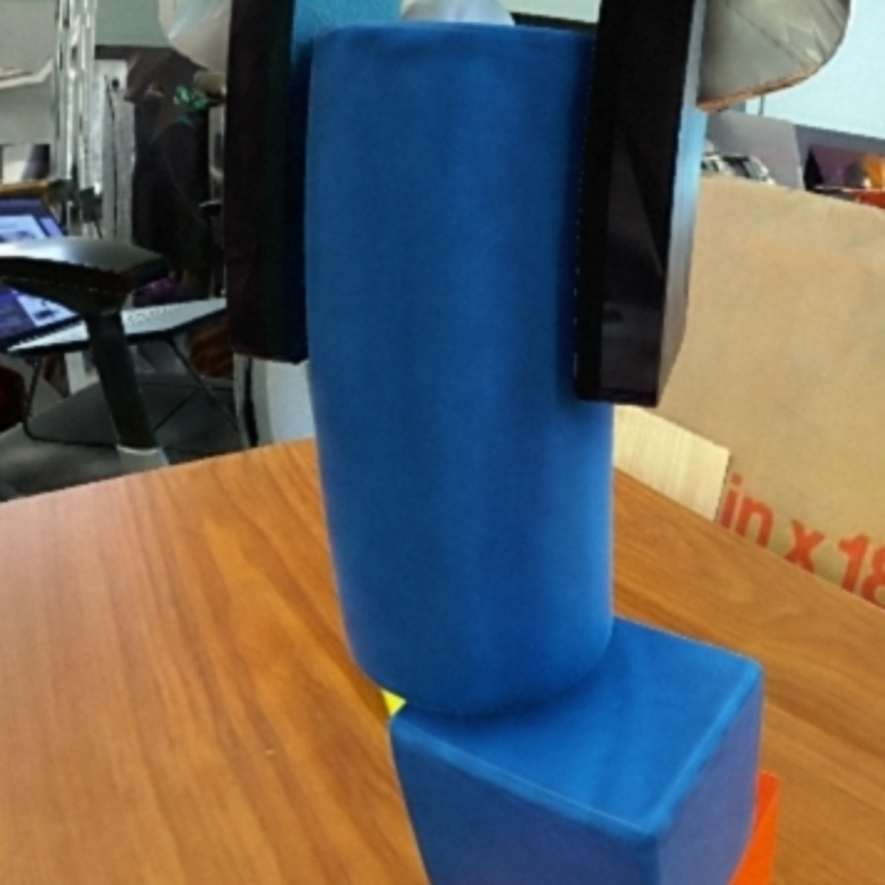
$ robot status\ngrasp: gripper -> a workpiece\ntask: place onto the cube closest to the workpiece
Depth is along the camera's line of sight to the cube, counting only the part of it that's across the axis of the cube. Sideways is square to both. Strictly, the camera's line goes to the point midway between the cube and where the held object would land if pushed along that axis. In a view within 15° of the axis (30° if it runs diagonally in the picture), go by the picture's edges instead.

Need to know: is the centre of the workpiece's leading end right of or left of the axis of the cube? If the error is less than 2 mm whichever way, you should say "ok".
left
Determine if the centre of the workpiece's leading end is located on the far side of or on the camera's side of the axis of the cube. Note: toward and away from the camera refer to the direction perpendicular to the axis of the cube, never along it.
far side
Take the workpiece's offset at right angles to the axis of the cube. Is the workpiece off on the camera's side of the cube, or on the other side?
the other side
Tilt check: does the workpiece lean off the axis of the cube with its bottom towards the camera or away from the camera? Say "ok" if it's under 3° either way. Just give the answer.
ok
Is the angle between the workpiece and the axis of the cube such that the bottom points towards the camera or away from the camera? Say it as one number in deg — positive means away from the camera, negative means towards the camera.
1
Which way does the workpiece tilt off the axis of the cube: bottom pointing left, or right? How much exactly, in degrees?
0°
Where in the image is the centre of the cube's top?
(581,689)
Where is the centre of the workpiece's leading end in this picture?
(479,625)
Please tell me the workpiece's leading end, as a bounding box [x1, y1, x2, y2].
[347, 554, 612, 717]
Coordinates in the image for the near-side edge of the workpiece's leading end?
(481,718)
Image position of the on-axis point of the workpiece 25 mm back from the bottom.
(463,412)
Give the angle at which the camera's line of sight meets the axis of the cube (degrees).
51
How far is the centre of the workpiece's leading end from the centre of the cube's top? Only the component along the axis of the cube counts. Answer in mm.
0.7 mm
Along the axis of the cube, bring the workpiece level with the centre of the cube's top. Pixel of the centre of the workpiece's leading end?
(480,630)
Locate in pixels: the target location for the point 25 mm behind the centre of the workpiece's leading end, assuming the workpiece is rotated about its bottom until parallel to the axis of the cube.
(464,410)
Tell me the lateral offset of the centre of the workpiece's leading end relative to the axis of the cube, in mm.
15.1
